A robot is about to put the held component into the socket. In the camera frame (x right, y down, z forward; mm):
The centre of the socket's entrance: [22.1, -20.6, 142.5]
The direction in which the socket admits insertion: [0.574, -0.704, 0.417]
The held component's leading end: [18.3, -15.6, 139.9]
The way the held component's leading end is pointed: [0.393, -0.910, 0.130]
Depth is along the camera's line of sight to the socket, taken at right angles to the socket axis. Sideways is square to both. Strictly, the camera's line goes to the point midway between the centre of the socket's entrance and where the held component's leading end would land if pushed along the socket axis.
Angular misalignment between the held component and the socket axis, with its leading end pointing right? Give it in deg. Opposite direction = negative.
-15
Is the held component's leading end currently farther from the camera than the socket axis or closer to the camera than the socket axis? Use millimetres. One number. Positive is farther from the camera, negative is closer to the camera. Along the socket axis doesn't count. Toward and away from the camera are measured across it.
0.3
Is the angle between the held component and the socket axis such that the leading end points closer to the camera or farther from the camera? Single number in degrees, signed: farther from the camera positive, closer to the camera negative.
-17
